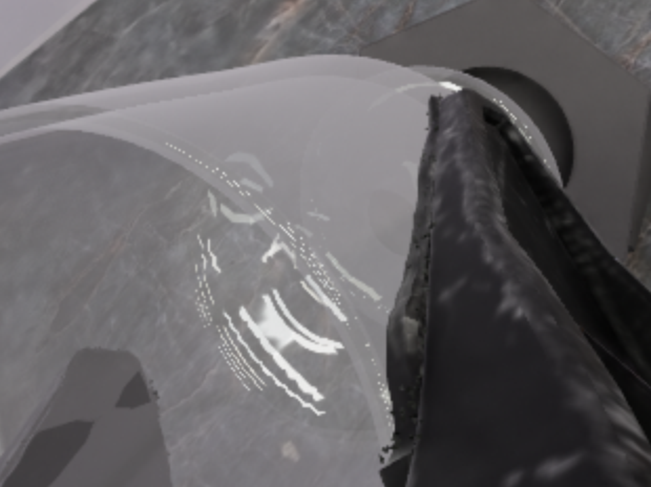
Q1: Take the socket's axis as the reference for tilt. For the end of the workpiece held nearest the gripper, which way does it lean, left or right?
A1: left
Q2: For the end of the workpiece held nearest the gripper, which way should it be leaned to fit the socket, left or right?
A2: right
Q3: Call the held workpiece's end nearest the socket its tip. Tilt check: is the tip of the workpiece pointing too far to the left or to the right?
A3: right
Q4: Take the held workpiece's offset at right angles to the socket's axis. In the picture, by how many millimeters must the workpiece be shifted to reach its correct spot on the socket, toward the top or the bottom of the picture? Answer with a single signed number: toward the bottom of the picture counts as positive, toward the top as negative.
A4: +4 mm
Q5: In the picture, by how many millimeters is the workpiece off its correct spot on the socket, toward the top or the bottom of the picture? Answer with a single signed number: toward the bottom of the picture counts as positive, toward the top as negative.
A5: -4 mm
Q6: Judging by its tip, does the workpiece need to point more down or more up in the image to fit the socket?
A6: down
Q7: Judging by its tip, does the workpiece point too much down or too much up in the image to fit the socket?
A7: up
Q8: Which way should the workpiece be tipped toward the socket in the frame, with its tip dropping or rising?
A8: dropping
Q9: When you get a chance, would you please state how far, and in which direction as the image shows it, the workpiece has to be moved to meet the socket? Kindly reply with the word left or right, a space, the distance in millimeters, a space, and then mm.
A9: left 5 mm
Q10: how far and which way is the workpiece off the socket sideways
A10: 5 mm right
